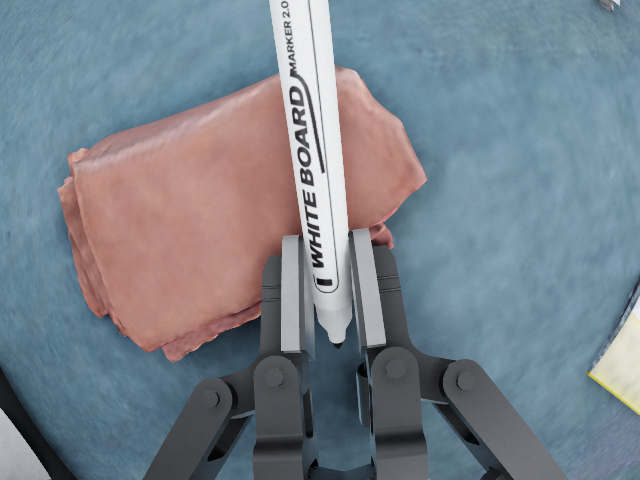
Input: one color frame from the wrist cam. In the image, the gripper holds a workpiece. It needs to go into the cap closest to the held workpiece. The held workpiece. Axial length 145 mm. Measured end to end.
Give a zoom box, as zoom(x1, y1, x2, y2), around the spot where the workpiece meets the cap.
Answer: zoom(260, 250, 430, 420)
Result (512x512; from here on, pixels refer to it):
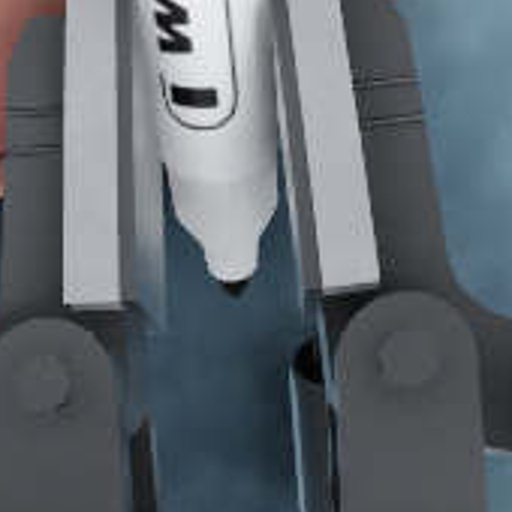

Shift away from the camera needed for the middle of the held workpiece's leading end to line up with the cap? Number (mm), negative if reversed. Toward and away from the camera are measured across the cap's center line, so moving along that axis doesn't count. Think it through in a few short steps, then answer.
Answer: Leading end at (235,294), cap at (341,358)
Gap along the axis ≈ 12.2 mm
Pushed straight in, it lands at (244,365)
Its miss has a component of 2.4 px further from the camera
Scale that way ≈ 4.22 px/mm
Offset = 2.4 / 4.22 = 0.6 mm
Answer: -0.6

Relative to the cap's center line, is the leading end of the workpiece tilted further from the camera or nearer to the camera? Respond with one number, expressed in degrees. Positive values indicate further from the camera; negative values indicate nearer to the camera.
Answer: 14

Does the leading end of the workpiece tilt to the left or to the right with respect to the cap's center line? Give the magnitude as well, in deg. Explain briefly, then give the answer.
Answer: Leading end at (235,294)
30 mm back along its center line: (216,118)
If it were straight, that would be at (210,88)
The difference has a component of 6.2 px to the right
At about 8.42 px/mm, that's 6.2 / 8.42 = 0.7 mm
Its rear end leans asin(0.7 / 30) = 1° that way, so its leading end points to the left
Answer: left, 1°
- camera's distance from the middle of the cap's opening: 13.8 cm
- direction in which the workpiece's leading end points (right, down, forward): [0.11, 0.88, 0.46]
